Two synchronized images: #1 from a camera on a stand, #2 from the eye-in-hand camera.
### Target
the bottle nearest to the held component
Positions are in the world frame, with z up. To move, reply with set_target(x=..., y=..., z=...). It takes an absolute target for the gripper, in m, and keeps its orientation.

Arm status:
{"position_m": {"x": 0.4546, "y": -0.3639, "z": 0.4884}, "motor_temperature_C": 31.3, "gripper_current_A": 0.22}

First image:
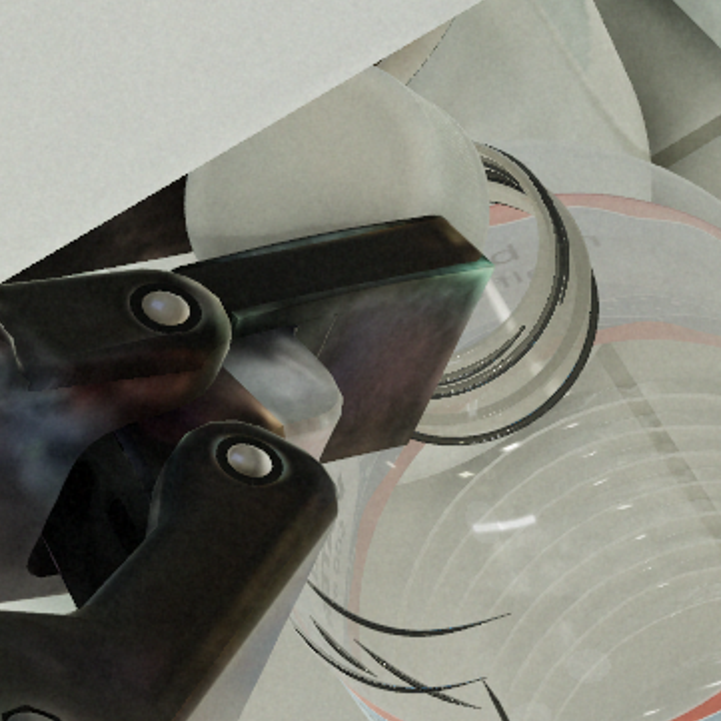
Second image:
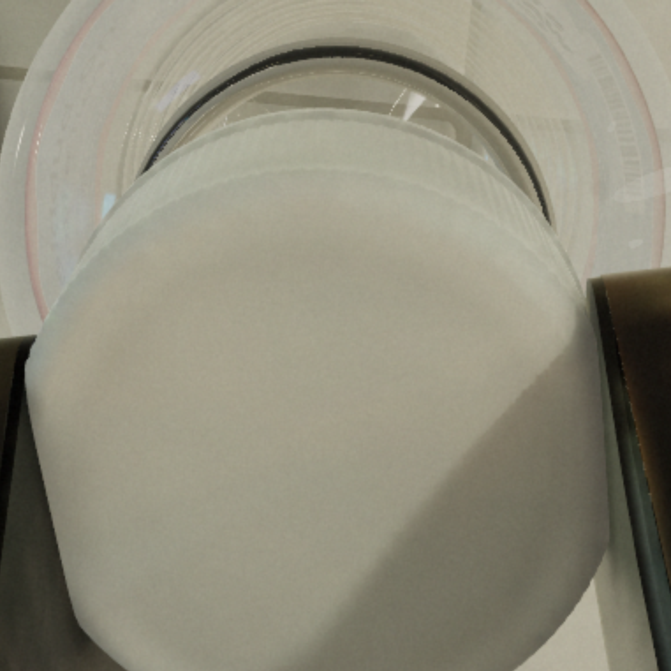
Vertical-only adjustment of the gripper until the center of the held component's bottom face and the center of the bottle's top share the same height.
set_target(x=0.4546, y=-0.3639, z=0.4773)
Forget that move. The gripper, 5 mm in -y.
set_target(x=0.4546, y=-0.3689, z=0.4884)
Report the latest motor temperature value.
31.3 C
